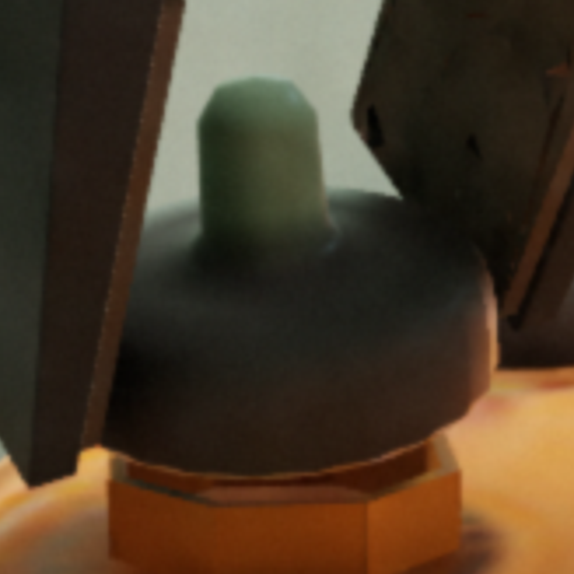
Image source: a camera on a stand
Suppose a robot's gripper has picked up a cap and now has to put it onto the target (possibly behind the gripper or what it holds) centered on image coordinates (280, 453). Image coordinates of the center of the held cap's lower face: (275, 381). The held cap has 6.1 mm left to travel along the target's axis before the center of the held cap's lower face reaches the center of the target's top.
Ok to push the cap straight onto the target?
No. Swing the cap's upper end 3° to the right and 11° away from the viewer, pivoting on its leading end. Then slide it straight on.
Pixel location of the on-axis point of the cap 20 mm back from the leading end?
(258, 143)
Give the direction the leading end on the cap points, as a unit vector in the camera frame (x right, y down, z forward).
[0.07, 0.83, 0.55]
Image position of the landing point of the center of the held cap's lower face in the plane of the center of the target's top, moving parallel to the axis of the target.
(276, 453)
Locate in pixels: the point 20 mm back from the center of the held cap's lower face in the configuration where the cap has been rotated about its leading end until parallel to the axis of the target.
(272, 130)
